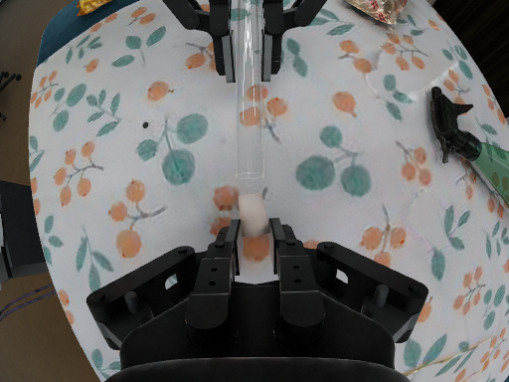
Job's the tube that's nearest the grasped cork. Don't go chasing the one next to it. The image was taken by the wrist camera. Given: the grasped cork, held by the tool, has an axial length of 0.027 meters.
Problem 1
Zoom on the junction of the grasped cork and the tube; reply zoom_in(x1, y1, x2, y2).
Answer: zoom_in(200, 160, 300, 260)
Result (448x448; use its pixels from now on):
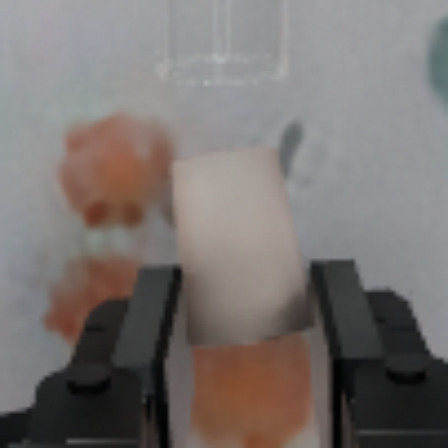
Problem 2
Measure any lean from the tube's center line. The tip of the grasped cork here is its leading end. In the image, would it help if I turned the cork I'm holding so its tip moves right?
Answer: Yes
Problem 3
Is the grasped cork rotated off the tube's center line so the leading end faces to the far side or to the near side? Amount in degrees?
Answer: Near side, 3°
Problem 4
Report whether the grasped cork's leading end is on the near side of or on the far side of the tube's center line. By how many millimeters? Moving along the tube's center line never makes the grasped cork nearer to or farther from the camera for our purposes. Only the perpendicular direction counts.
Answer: Hard to tell from this view: somewhere between 4.0 mm to the near side and 11.0 mm to the far side. A closer look or another angle would help.
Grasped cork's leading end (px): (223, 153)
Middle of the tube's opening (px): (222, 74)
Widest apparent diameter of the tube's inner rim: 115 px
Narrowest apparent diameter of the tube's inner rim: 22 px
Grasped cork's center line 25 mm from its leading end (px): (250, 321)
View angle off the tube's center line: 79°
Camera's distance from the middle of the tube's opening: 15.5 cm
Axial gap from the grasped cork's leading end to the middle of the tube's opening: 11.7 mm
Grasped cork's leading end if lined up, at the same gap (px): (224, 152)
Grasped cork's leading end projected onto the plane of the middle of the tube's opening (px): (222, 75)
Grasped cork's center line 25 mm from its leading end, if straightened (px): (226, 324)
